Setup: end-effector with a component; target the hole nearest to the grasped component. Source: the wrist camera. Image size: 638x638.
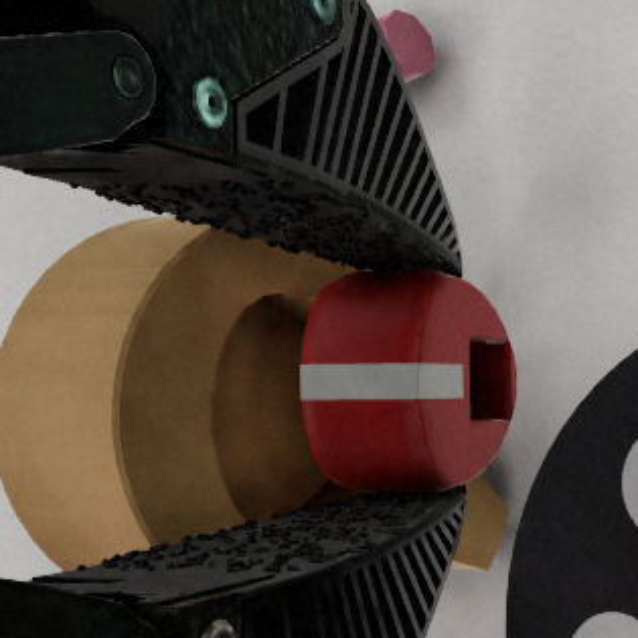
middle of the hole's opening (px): [310, 413]
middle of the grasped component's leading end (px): [357, 381]
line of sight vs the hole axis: 43°
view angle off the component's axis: 58°
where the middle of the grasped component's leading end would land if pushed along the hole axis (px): [294, 382]
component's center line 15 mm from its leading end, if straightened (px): [435, 381]
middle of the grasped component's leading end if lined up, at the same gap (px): [373, 414]
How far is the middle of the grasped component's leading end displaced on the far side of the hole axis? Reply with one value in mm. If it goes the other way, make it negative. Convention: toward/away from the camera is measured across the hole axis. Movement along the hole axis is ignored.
-3.1
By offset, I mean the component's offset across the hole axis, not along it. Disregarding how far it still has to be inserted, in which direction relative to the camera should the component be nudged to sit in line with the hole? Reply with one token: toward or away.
away
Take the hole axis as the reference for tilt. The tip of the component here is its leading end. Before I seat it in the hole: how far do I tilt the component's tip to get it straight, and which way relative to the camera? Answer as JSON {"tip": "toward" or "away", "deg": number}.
{"tip": "away", "deg": 14}
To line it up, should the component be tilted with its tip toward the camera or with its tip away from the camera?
Tilt it 14° with its tip away from the camera.
